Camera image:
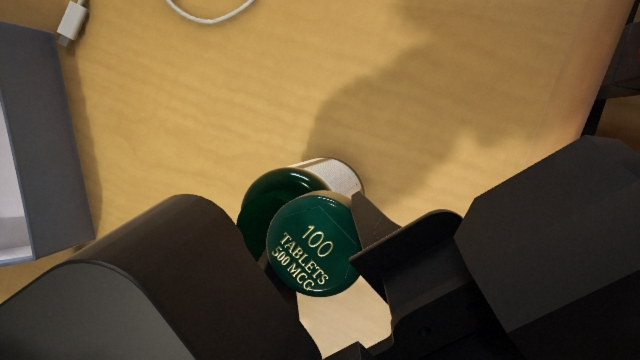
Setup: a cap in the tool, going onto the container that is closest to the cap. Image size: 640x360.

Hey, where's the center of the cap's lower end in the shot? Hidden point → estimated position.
(325, 237)
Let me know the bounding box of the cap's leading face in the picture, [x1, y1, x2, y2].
[280, 190, 372, 283]
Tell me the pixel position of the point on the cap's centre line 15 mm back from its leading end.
(316, 246)
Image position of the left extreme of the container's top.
(235, 228)
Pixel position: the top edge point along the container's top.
(268, 195)
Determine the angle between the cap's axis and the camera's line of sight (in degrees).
19 degrees
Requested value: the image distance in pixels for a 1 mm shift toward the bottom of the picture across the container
2.2
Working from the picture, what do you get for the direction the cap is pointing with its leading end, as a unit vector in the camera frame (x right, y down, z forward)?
[0.24, -0.11, 0.96]
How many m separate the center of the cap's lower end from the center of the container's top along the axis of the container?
0.005 m
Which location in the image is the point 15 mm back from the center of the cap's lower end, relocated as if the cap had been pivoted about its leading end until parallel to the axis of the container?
(315, 246)
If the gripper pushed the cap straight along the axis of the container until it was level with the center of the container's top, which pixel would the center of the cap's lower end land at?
(328, 234)
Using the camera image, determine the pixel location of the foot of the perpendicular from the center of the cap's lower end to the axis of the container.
(264, 233)
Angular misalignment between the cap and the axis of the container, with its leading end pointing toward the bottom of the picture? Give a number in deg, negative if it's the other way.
0
